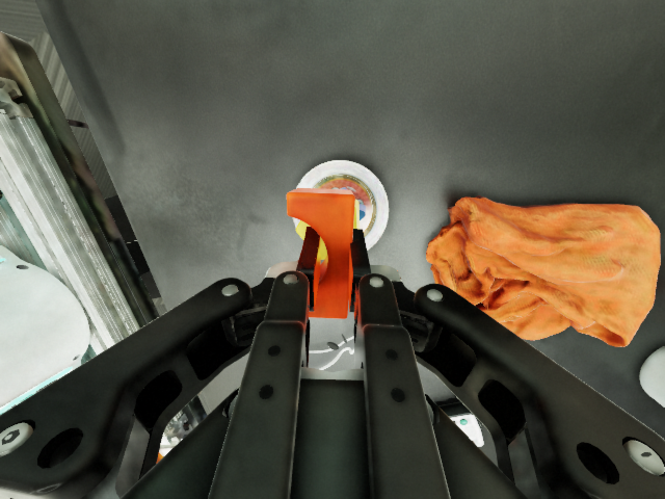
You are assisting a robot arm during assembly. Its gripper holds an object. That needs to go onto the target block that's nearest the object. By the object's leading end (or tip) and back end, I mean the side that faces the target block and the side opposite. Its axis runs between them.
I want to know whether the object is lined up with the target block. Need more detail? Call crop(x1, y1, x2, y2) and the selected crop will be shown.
crop(240, 130, 410, 300)
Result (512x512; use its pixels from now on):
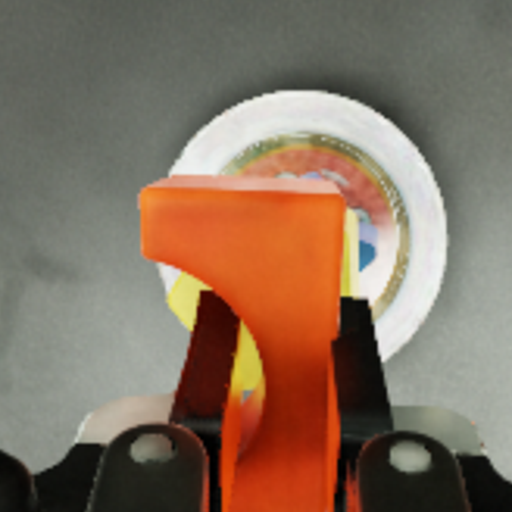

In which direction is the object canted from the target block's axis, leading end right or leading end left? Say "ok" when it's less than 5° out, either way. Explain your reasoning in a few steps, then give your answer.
Leading end at (248, 340)
20 mm back along its center line: (241, 373)
If it were straight, that would be at (227, 371)
The difference has a component of 13.7 px right
At about 6.02 px/mm, that's 13.7 / 6.02 = 2.3 mm
Its back end leans asin(2.3 / 20) = 7° that way, so its leading end points left
=> left

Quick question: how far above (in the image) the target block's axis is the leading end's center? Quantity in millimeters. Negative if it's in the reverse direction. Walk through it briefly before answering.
Leading end at (248, 340), target block at (264, 296)
Gap along the axis ≈ 14.1 mm
Pushed straight on, it lands at (259, 322)
Its miss has a component of 25.8 px down in the image
Scale that way ≈ 4.74 px/mm
Offset = 25.8 / 4.74 = 5.4 mm
=> -5.4

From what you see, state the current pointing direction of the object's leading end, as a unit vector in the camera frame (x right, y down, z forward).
[0.02, -0.30, 0.95]

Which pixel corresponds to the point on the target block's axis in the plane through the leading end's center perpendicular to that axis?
(252, 312)

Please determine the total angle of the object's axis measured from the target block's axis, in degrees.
7°

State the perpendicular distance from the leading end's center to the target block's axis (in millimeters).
5.5 mm
